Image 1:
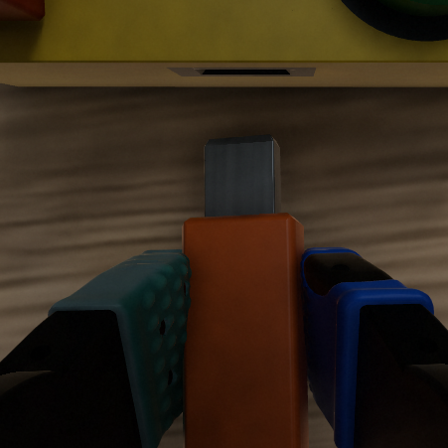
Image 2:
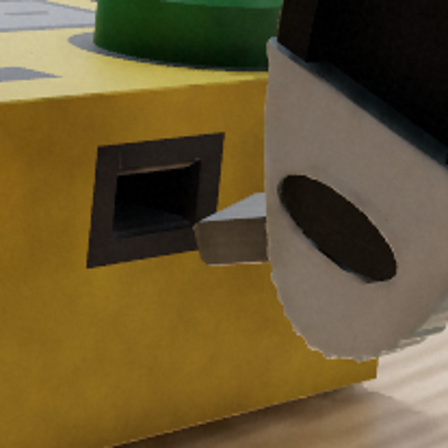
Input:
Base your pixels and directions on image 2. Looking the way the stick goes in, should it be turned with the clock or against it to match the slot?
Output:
With it
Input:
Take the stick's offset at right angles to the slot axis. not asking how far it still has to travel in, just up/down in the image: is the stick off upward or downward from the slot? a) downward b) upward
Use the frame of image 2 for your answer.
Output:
a
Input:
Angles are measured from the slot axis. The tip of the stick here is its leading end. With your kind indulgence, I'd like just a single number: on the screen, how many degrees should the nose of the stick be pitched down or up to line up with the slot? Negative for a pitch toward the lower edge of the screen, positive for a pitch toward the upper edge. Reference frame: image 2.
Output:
+15°
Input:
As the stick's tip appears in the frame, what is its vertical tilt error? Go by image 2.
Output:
Tip tilted down
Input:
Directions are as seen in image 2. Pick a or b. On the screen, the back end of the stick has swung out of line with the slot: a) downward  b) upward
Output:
b
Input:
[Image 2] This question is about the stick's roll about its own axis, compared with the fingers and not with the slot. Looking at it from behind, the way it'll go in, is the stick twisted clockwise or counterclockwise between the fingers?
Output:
counterclockwise
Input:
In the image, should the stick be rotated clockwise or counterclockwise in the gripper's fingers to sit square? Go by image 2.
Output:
clockwise
